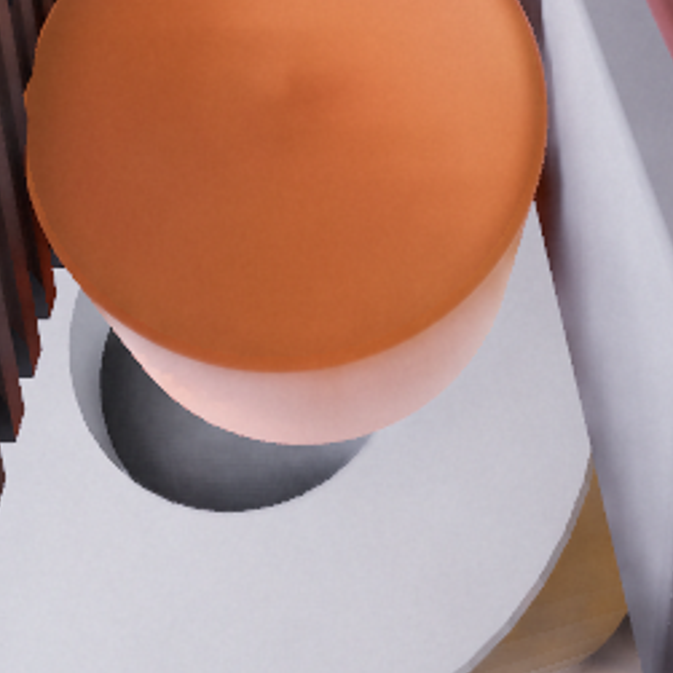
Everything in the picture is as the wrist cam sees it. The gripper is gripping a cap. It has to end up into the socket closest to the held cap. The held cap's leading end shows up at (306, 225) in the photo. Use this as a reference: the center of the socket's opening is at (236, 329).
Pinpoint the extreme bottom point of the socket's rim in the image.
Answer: (229, 512)

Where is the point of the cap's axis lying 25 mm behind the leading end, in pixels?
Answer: (281, 86)

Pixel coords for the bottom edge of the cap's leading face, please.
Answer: (304, 445)

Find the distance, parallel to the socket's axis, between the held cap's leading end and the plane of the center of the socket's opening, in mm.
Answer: 39 mm

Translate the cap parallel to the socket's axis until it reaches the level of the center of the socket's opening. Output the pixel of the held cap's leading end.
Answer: (331, 364)

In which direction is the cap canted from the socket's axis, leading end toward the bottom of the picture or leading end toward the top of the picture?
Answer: Up

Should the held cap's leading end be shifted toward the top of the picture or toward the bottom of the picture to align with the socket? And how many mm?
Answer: Up, 3 mm
